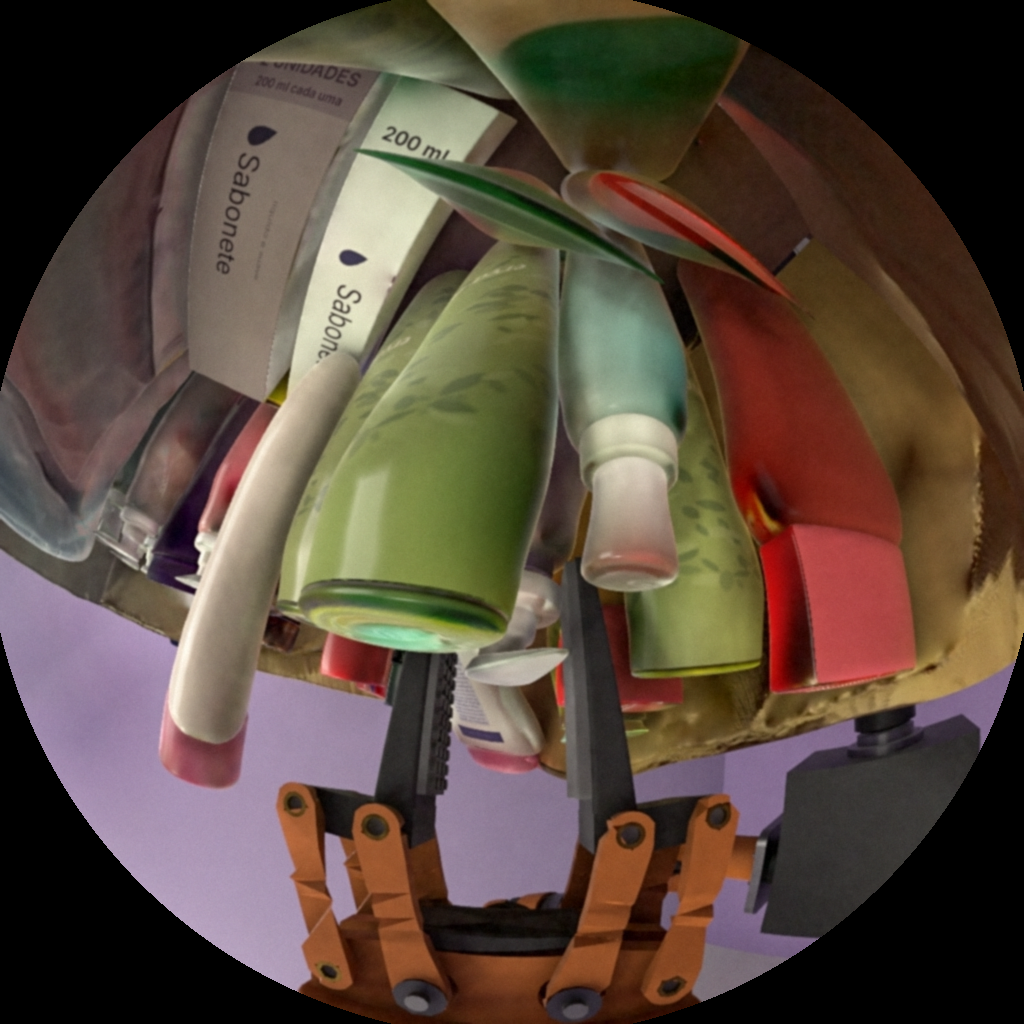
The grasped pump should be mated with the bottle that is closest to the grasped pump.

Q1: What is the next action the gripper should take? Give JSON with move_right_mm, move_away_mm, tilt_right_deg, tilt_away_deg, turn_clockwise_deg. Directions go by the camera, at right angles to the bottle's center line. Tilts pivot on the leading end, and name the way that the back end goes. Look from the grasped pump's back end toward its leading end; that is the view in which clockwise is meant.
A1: {"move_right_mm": -0.2, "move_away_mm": 6.0, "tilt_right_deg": 0, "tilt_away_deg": 8, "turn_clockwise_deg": 0}

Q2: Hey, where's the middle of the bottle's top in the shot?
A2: [514, 578]

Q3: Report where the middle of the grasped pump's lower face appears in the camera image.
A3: [513, 591]

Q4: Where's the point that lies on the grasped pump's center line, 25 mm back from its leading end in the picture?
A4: [505, 668]

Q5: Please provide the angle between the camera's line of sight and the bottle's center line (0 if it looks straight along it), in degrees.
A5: 69.3 degrees

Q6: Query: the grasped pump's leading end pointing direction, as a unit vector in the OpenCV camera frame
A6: [0.09, -0.77, 0.64]

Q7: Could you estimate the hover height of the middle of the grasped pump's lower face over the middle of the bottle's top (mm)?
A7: 6.6 mm

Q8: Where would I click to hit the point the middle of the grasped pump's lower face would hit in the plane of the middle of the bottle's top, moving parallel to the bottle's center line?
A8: [515, 571]

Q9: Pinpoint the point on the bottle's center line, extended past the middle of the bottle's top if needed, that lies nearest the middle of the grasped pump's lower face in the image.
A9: [512, 597]
